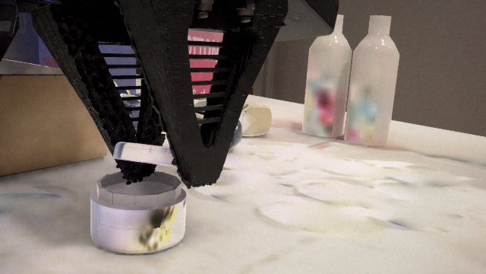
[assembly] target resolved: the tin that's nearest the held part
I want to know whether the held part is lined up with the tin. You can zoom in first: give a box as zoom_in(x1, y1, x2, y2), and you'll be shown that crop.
zoom_in(40, 14, 300, 274)
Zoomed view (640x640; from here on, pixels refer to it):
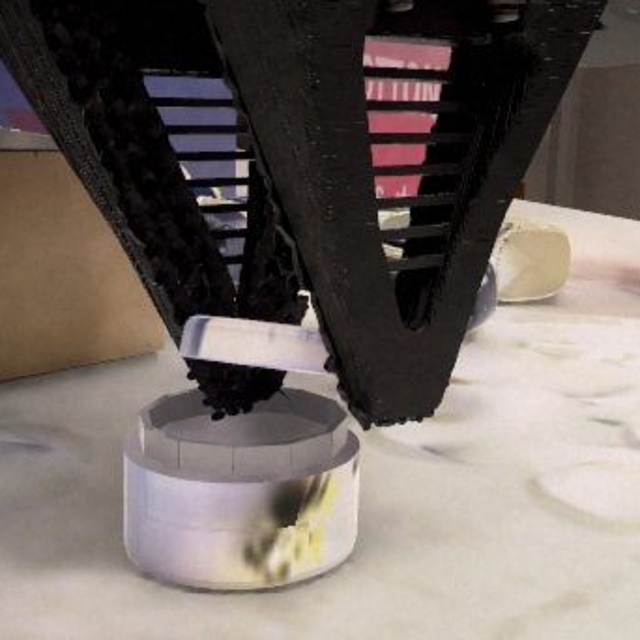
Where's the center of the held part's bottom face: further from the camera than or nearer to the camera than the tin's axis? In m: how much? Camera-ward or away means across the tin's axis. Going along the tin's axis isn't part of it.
0.006 m nearer
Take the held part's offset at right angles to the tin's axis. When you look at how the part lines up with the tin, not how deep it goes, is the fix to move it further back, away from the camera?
Yes
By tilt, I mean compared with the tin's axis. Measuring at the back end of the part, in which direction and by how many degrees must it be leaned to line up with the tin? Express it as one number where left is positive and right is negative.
+7°
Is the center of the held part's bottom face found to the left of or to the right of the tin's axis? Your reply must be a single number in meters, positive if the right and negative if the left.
0.010
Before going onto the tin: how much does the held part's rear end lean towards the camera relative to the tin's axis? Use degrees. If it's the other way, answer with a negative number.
-16
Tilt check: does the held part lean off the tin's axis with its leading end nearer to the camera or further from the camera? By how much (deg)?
16 deg nearer
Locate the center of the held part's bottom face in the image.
x=306, y=373
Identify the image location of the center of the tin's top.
x=244, y=412
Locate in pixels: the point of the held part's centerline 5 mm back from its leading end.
x=311, y=343
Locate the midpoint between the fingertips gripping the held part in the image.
x=317, y=409
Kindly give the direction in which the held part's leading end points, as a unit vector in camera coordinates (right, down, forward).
[-0.13, 0.99, -0.08]
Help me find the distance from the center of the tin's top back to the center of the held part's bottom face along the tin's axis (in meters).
0.009
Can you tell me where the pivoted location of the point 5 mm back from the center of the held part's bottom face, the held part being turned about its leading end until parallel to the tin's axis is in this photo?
x=307, y=344
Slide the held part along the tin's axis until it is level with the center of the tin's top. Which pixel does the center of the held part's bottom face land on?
x=305, y=424
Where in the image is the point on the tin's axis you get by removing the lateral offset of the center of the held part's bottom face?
x=245, y=362
